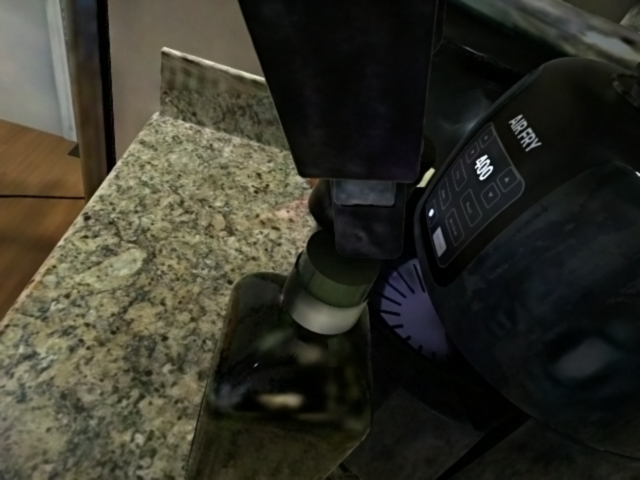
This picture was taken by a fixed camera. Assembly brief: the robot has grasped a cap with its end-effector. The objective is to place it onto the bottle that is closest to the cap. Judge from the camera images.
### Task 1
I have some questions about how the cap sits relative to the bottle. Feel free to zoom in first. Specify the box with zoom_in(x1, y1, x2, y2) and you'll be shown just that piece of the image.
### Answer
zoom_in(250, 160, 450, 360)
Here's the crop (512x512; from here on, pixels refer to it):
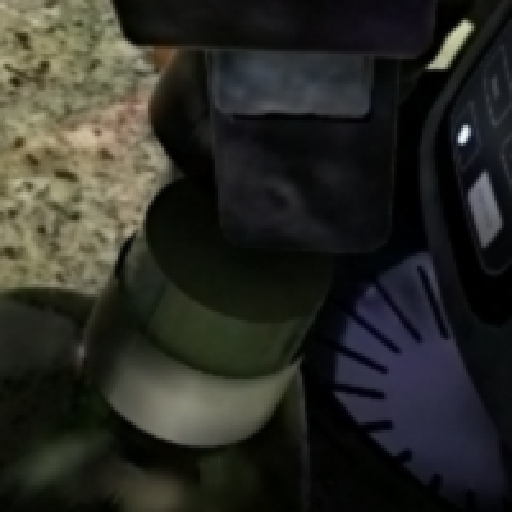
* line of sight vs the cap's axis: 55 degrees
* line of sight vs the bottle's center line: 48 degrees
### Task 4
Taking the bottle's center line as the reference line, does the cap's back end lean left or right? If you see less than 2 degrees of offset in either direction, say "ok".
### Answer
right
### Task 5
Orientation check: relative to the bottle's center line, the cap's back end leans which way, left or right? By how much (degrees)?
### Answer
6 degrees right
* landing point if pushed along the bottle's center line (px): (235, 160)
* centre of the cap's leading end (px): (245, 139)
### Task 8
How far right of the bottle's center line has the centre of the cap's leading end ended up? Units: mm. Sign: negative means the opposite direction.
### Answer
-5.7
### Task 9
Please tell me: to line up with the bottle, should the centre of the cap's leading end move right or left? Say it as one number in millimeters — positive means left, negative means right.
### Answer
-5.7
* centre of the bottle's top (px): (240, 244)
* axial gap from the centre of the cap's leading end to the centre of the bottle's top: 4.5 mm
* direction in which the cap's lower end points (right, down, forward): [-0.39, 0.66, 0.64]
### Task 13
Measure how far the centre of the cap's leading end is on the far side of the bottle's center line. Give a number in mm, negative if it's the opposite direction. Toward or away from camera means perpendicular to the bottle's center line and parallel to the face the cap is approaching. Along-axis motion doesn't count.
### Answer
16.3
